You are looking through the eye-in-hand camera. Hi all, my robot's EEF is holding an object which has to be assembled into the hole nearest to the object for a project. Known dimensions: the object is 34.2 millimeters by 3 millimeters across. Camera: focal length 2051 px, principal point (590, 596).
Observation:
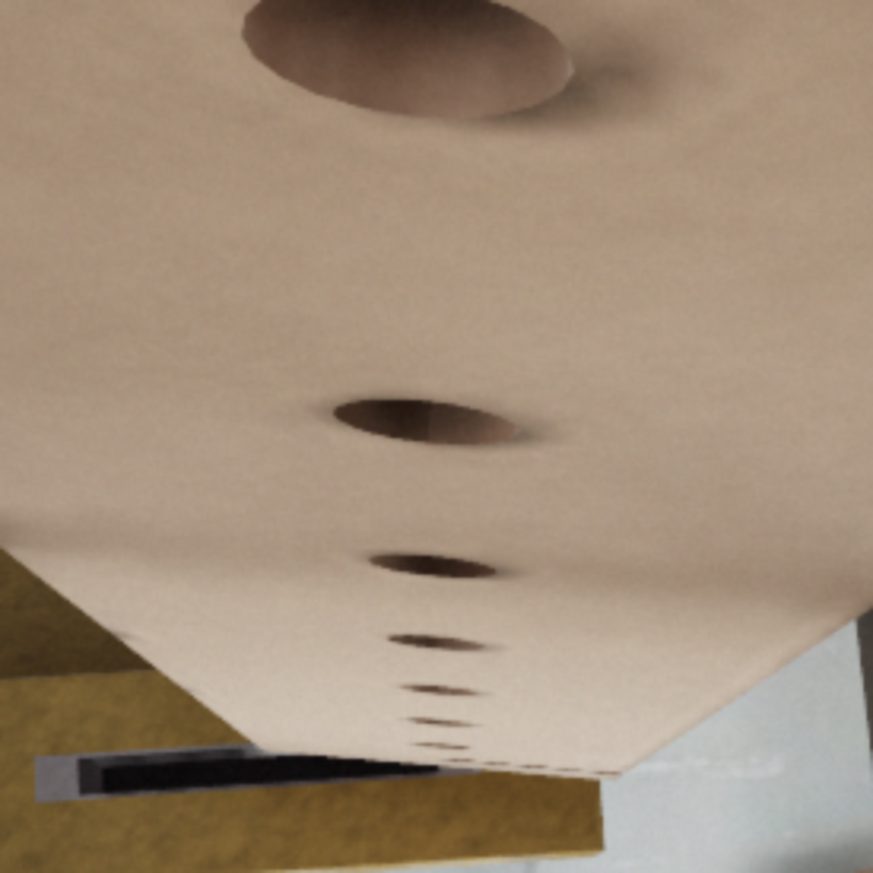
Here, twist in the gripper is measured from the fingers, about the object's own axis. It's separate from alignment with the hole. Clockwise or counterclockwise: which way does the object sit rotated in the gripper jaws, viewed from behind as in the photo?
Clockwise
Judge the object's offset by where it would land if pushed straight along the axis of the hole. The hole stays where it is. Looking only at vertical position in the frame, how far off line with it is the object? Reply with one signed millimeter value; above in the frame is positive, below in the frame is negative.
+1.5 mm
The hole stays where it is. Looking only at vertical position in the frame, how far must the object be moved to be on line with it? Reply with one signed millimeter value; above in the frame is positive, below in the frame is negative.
-1.5 mm
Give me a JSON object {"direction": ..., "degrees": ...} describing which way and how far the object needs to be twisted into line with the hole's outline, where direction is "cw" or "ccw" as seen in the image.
{"direction": "ccw", "degrees": 9}
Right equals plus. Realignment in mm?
-17.7 mm
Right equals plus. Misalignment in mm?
17.7 mm
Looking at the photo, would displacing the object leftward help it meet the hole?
Yes
